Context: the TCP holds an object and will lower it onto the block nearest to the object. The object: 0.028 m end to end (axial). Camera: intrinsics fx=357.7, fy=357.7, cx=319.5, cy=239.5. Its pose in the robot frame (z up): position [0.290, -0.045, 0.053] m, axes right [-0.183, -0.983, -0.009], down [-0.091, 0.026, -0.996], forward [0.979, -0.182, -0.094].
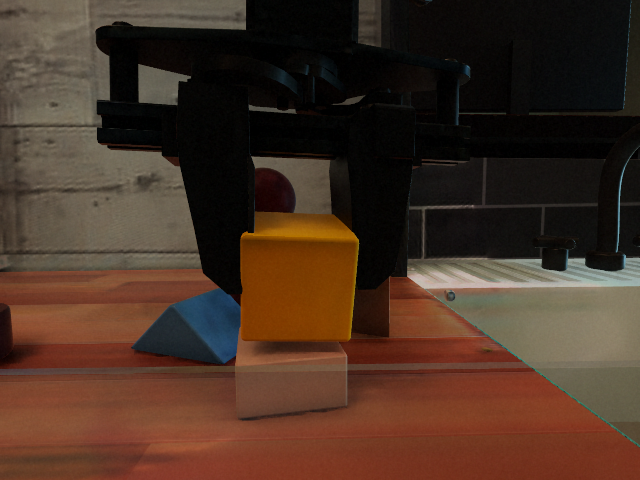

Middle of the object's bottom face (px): (295, 316)
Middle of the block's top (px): (287, 339)
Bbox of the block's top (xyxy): [234, 320, 348, 364]
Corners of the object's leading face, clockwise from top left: (251, 295), (336, 296), (350, 343), (240, 343)
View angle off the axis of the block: 69.3°
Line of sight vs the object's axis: 62.0°
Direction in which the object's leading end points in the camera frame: [-0.06, 0.96, 0.27]
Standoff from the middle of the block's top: 5.8 mm
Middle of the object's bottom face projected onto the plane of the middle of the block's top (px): (295, 336)
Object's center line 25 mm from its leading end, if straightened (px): (293, 231)

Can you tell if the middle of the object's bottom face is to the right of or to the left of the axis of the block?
Right

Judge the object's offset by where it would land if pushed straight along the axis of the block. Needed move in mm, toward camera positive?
2.2 mm

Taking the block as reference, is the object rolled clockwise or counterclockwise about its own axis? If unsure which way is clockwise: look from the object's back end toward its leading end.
Clockwise

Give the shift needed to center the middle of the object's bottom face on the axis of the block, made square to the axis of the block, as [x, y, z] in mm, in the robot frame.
[-2.0, 2.6, 0.0]

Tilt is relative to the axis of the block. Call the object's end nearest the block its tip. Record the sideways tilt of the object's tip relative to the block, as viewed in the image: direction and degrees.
Left, 2.9°

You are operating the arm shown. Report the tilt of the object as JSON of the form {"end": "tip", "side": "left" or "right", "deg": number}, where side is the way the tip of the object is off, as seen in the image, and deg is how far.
{"end": "tip", "side": "left", "deg": 2.9}

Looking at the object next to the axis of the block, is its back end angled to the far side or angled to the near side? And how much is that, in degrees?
Near side, 10.6°

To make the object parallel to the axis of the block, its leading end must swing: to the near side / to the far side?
Near side

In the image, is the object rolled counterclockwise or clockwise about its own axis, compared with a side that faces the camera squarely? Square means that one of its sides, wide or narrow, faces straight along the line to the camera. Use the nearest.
Counterclockwise

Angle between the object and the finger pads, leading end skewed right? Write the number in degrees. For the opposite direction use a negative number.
-0.1

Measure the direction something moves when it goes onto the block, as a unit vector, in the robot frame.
[0.00, 0.00, -1.00]

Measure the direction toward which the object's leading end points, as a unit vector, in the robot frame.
[0.19, 0.03, -0.98]
